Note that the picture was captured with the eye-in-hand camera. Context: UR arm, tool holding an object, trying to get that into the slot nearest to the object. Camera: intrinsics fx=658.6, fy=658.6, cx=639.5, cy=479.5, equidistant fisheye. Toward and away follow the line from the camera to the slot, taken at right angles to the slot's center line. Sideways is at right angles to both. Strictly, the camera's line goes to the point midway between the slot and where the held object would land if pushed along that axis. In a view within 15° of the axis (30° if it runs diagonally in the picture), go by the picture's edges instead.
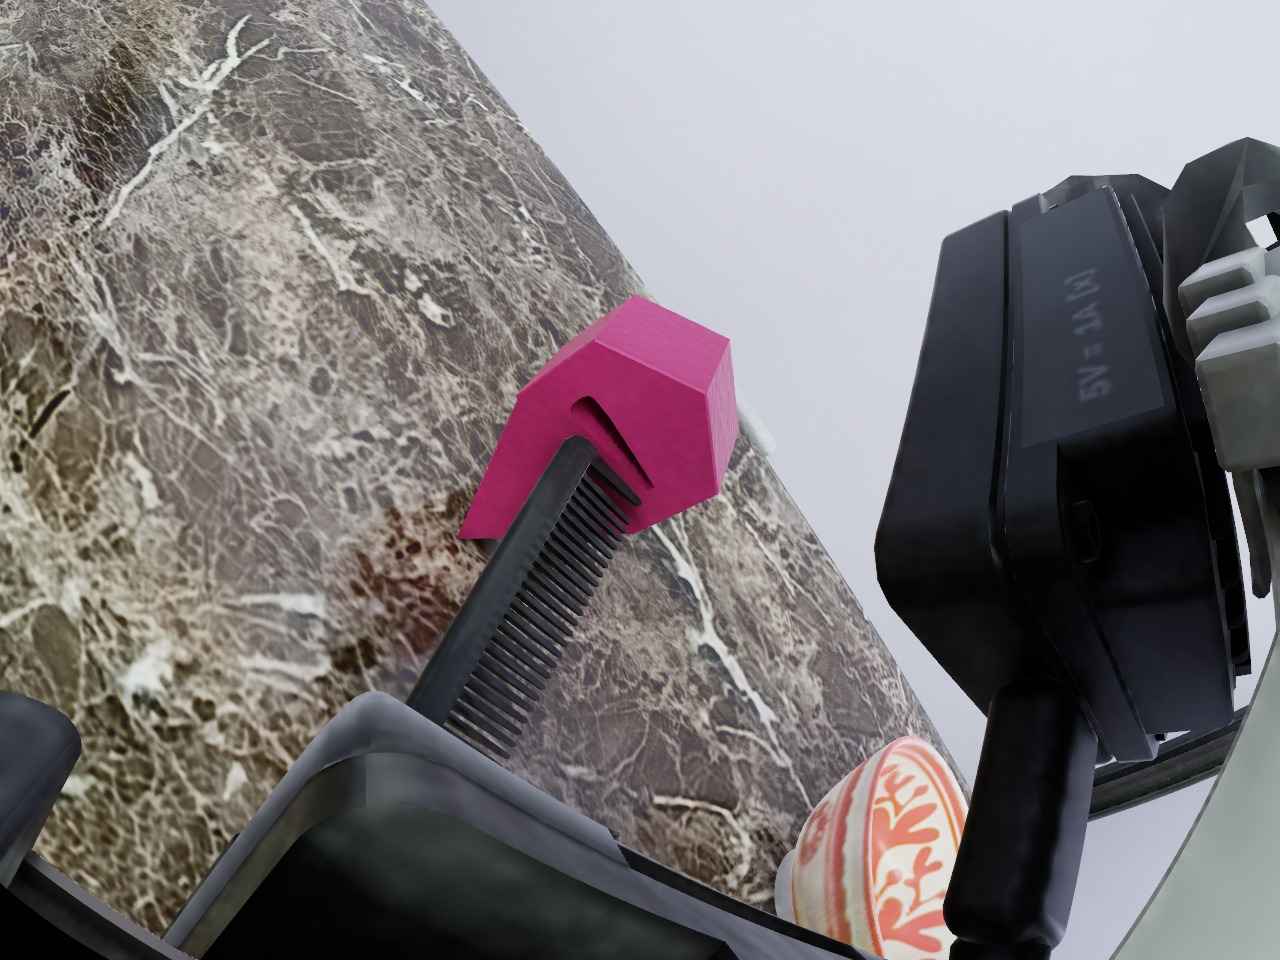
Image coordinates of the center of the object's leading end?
[608, 467]
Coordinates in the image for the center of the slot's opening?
[615, 445]
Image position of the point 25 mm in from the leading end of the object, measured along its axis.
[564, 548]
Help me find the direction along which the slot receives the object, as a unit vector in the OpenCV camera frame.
[0.28, -0.56, 0.78]
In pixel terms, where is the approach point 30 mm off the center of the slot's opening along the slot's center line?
[571, 519]
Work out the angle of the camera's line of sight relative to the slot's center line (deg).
37
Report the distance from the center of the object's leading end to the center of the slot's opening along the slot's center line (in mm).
6.9
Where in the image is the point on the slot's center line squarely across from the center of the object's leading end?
[606, 460]
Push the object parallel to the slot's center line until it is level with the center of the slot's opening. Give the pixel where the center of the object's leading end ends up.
[617, 452]
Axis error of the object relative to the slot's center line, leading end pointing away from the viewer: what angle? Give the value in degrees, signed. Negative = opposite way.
-13
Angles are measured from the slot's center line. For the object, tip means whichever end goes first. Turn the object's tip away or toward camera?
away
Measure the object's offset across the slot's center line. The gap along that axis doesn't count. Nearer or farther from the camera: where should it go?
nearer
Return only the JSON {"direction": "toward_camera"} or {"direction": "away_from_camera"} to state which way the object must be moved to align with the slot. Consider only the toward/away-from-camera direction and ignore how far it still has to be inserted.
{"direction": "toward_camera"}
